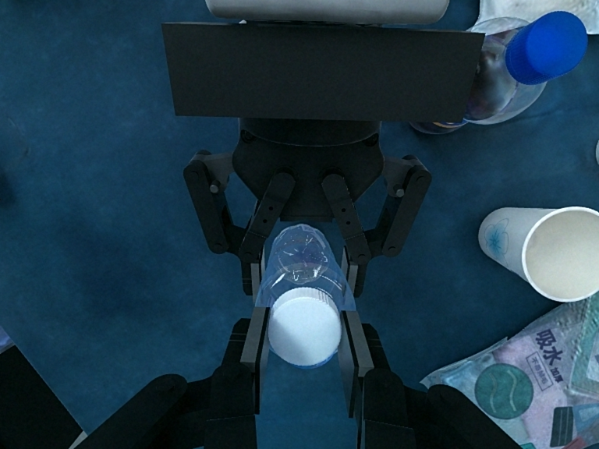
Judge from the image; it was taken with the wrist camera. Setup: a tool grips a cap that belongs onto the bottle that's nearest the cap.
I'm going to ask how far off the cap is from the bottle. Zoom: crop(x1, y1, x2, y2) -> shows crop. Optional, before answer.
crop(220, 210, 400, 390)
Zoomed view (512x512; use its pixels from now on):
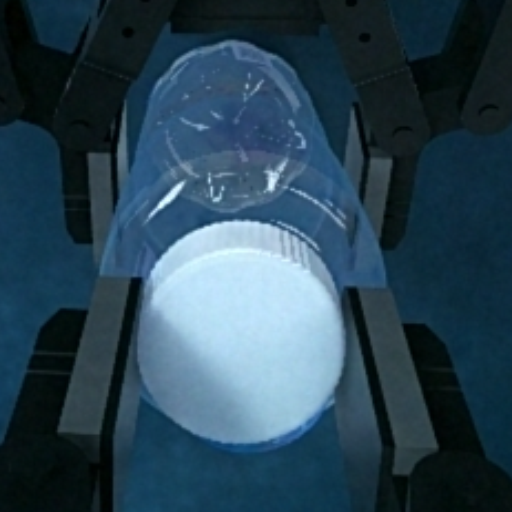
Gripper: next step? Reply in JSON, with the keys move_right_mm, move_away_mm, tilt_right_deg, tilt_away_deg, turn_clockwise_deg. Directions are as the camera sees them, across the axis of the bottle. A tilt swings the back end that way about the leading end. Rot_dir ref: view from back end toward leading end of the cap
{"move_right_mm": 0.7, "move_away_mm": 11.6, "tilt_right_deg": 0, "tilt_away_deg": -1, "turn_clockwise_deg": 0}
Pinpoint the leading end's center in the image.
[239, 314]
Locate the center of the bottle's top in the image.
[248, 375]
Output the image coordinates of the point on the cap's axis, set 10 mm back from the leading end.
[241, 344]
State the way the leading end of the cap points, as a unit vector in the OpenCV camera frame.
[-0.01, -0.17, 0.99]
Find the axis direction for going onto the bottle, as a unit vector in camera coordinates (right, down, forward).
[-0.02, -0.15, 0.99]
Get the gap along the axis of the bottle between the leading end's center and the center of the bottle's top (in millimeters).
2 mm
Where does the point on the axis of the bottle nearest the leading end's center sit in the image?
[249, 382]
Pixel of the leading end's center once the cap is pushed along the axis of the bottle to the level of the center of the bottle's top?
[239, 308]
